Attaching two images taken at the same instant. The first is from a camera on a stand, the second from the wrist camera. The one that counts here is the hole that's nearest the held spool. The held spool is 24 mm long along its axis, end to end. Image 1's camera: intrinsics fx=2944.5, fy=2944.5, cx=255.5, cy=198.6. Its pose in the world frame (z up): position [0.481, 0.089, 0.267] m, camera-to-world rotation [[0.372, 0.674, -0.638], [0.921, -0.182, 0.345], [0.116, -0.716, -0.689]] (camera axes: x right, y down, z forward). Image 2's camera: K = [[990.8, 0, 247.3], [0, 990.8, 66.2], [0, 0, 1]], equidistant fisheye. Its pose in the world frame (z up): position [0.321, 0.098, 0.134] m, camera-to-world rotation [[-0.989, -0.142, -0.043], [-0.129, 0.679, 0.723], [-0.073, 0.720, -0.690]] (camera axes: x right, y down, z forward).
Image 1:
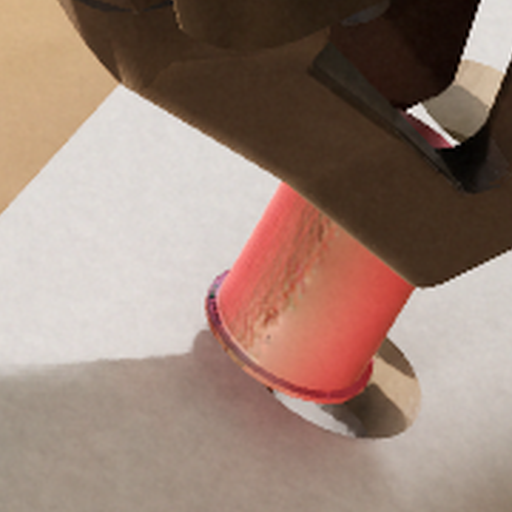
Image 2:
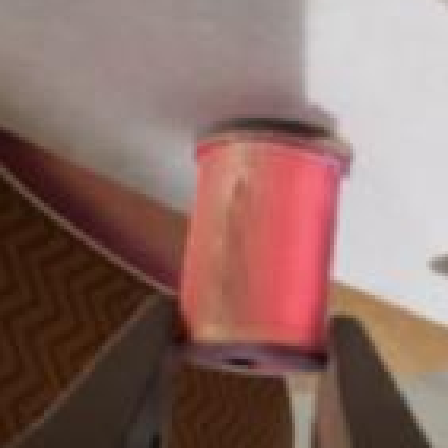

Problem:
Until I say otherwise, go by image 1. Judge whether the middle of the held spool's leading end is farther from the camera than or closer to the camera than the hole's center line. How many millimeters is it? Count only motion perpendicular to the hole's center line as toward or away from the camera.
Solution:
Closer, 5.6 mm
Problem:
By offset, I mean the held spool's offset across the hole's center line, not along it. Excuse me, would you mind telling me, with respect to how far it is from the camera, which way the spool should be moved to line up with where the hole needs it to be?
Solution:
Farther from the camera
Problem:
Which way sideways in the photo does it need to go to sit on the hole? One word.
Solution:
right
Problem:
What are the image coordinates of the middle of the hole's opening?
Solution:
(332, 365)
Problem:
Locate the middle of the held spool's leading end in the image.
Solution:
(286, 340)
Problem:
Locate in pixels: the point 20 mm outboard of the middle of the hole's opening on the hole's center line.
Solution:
(419, 215)
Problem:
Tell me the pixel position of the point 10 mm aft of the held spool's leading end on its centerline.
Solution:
(330, 265)
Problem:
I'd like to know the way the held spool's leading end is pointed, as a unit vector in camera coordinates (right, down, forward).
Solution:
[-0.41, 0.73, 0.55]
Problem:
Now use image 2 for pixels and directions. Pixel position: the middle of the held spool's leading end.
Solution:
(272, 156)
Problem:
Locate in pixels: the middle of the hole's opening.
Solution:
(273, 149)
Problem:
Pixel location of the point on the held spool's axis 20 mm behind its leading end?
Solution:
(251, 328)
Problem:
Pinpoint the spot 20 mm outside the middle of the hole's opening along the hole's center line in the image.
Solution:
(256, 307)
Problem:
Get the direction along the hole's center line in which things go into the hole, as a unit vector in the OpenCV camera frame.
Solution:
[0.11, -0.89, 0.43]
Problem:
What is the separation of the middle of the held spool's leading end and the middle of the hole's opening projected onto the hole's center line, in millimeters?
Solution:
3.9 mm
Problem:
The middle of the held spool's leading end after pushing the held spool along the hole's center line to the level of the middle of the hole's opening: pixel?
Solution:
(276, 126)
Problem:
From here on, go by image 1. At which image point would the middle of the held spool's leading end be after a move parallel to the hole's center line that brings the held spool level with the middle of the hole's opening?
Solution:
(270, 368)
